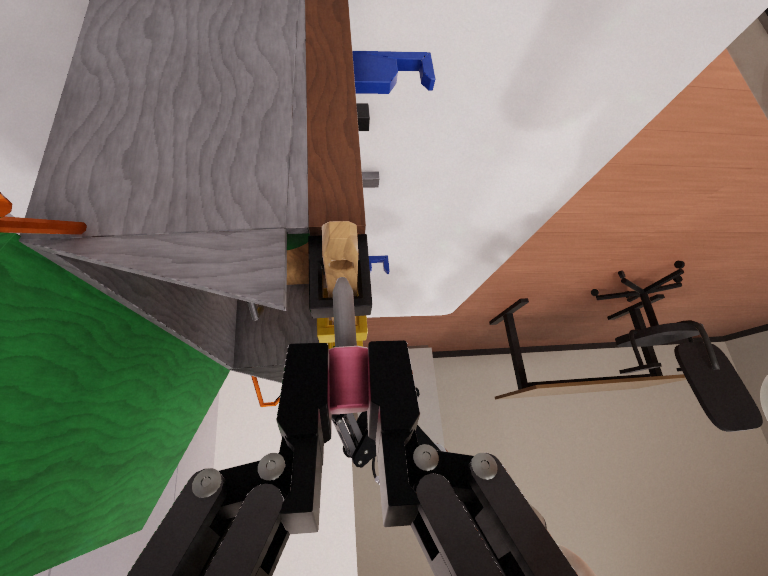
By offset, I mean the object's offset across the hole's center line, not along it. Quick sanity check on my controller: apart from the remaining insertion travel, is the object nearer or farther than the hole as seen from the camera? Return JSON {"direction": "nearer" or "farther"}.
{"direction": "nearer"}
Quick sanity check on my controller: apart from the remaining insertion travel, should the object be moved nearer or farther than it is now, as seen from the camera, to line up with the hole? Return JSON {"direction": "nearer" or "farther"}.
{"direction": "farther"}
